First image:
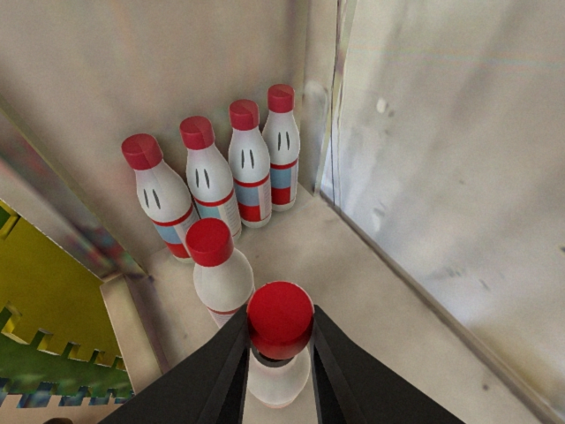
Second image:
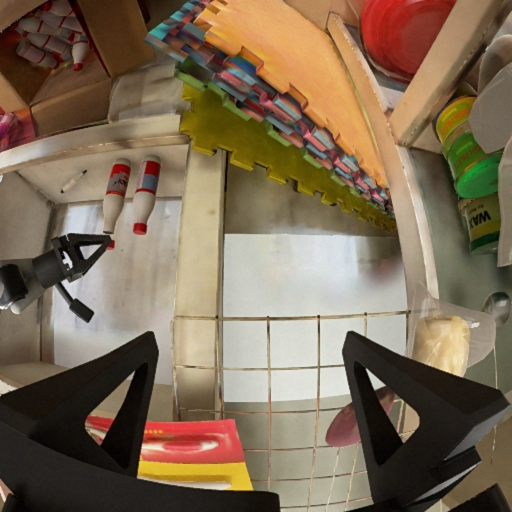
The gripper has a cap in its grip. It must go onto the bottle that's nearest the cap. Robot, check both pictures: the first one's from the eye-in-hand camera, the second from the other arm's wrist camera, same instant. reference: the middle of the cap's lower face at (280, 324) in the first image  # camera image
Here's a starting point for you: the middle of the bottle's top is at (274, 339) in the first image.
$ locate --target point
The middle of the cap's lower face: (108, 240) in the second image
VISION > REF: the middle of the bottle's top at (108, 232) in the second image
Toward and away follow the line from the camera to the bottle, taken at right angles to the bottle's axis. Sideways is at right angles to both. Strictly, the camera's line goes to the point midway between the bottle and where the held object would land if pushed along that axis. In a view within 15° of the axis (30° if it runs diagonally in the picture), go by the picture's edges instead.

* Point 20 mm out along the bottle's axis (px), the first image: (274, 327)
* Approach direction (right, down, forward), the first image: [-0.01, 0.61, 0.80]
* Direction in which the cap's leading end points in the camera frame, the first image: [-0.01, 0.69, 0.73]
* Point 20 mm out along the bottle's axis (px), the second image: (106, 243)
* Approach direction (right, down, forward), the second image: [0.00, -0.97, 0.24]
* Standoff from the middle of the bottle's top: 14.1 mm
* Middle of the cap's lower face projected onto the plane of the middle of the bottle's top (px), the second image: (109, 233)
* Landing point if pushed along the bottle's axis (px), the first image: (280, 333)
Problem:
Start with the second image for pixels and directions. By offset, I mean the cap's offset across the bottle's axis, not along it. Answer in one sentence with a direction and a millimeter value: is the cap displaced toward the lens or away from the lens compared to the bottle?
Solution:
It is displaced 2.4 mm away from the lens.
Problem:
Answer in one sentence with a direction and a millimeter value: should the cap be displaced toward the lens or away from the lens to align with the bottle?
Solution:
It should be displaced 2.4 mm toward the lens.
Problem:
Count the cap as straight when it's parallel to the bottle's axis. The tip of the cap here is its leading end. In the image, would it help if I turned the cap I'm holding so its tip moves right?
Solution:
Yes
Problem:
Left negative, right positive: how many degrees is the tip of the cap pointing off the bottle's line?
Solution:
-6°
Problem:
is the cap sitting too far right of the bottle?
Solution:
yes
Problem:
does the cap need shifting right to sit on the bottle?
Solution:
no
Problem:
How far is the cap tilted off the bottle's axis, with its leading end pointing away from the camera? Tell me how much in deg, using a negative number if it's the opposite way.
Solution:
0
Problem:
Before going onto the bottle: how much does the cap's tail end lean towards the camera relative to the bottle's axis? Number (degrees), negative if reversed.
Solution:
0
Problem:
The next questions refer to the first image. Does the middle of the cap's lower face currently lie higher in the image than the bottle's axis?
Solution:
Yes
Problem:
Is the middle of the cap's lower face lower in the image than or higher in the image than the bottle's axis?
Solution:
Higher
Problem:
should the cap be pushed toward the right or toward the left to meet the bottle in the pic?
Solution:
toward the left
